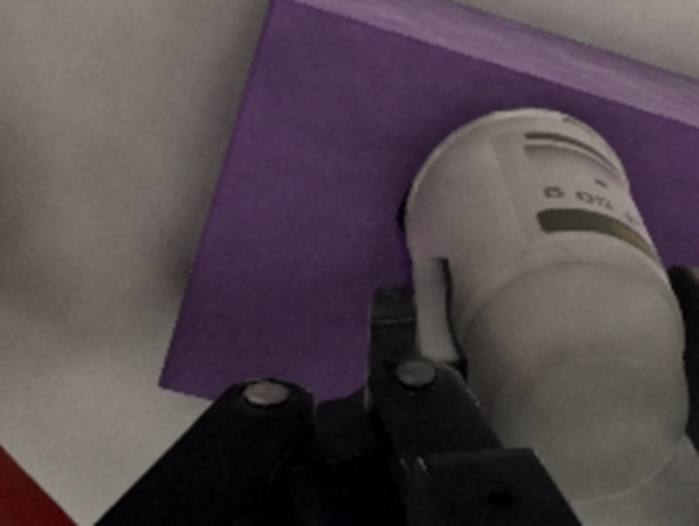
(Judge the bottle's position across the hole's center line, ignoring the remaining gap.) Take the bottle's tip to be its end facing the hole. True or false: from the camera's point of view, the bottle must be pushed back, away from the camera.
True
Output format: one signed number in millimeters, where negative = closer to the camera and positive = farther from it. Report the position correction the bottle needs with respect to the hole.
6
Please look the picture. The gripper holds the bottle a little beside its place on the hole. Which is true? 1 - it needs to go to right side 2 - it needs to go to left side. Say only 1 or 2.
2
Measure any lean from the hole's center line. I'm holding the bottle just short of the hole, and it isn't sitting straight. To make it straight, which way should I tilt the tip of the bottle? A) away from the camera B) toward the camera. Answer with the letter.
B
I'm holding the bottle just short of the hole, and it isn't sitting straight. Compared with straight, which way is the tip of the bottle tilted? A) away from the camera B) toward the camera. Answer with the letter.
A
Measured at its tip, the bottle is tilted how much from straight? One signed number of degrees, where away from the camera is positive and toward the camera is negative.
+4°
